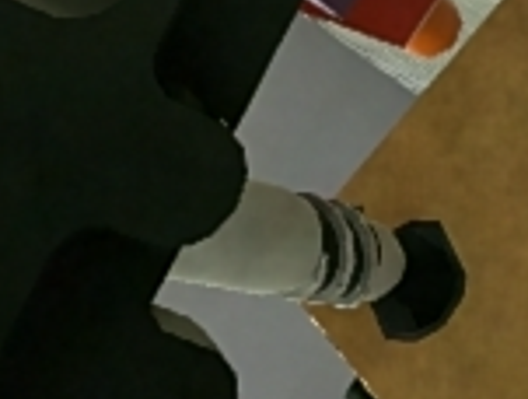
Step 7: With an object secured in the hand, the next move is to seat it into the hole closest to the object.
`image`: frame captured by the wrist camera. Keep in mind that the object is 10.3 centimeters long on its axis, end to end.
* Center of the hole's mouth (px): [412, 279]
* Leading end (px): [387, 264]
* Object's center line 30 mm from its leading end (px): [240, 233]
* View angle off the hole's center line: 38 degrees
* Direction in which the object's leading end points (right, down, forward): [0.73, 0.29, 0.62]
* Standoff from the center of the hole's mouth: 6.5 mm
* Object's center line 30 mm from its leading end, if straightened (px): [260, 185]
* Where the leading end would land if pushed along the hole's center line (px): [411, 279]
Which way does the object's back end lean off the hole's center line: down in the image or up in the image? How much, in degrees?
Down, 13 degrees
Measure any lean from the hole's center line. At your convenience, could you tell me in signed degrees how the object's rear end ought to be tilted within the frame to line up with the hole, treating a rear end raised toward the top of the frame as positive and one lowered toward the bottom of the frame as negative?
+13°
